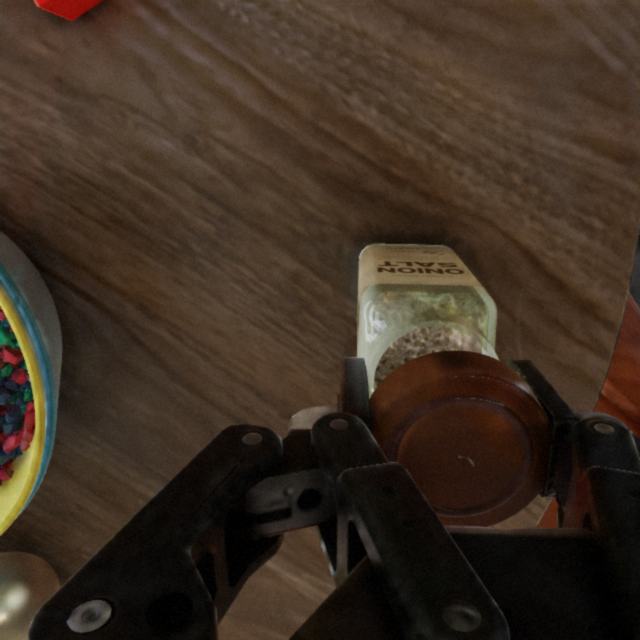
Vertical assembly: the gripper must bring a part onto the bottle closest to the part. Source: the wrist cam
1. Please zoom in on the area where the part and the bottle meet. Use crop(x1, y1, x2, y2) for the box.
crop(330, 290, 600, 560)
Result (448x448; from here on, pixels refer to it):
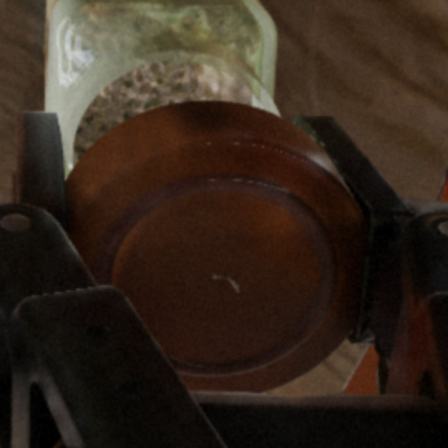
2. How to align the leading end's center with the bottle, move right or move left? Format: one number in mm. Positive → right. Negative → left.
-0.4
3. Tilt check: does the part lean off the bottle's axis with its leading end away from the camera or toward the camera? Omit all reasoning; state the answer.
toward
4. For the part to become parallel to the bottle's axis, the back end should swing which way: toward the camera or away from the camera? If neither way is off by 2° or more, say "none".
toward
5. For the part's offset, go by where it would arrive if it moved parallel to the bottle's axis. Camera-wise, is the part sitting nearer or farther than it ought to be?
farther
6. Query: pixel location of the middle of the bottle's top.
[172, 155]
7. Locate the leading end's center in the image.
[199, 232]
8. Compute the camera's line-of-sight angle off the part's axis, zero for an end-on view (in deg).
34°
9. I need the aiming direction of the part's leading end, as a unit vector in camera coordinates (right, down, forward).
[0.03, -0.37, 0.93]
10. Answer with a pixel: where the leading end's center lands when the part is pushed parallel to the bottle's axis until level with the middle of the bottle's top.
[181, 173]
